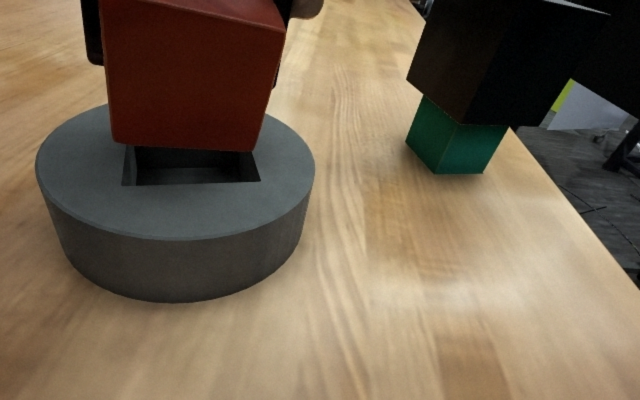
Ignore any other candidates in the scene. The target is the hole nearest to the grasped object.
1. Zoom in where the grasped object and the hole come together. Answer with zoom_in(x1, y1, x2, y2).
zoom_in(50, 0, 330, 280)
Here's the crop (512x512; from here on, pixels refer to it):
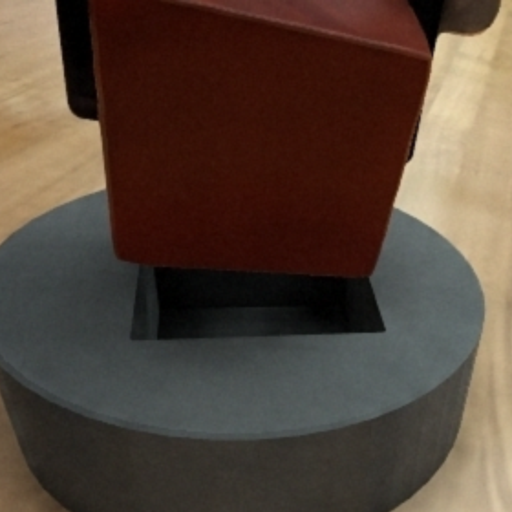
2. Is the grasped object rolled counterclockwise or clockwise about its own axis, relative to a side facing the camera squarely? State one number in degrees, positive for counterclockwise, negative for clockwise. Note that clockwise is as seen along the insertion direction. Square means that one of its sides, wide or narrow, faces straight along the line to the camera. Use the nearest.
+6
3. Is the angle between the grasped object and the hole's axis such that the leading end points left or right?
left
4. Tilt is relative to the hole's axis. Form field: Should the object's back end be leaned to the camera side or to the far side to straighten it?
The back end should be leaned 11° to the far side.
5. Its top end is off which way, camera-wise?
Toward the camera.
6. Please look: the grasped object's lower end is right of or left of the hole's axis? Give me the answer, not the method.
left
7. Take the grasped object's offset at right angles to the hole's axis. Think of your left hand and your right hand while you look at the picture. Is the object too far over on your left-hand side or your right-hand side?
It's too far over on the left-hand side.
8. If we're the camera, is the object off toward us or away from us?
away from us
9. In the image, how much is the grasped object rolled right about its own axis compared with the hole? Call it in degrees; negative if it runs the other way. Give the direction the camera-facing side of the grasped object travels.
+1
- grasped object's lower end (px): (246, 198)
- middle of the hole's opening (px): (259, 271)
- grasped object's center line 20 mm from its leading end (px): (253, 117)
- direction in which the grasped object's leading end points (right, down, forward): [-0.34, 0.64, 0.69]
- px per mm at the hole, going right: 4.5
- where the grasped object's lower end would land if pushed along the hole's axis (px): (248, 261)
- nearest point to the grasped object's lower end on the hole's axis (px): (257, 207)
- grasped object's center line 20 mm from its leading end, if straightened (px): (242, 108)
